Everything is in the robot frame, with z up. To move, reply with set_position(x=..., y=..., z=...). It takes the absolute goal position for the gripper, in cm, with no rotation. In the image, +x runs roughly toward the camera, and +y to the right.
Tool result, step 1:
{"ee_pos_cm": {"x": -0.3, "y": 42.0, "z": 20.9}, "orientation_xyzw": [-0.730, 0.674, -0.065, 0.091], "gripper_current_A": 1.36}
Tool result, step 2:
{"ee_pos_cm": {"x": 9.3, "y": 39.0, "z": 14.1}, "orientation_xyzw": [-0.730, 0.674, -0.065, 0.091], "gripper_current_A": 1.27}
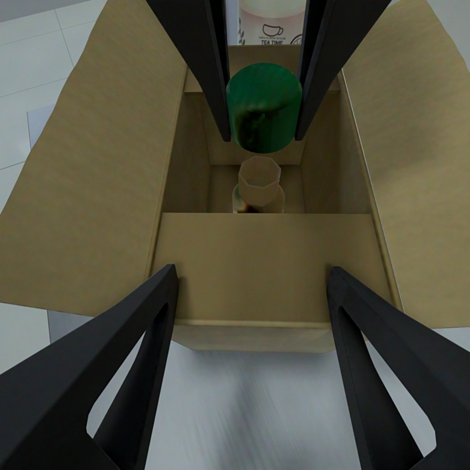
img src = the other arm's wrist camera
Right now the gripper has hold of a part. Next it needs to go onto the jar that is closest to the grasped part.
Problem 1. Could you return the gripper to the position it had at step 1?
set_position(x=-0.3, y=42.0, z=20.9)
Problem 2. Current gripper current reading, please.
1.27 A
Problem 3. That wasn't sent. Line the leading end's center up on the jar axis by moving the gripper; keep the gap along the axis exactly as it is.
set_position(x=8.9, y=39.0, z=14.1)
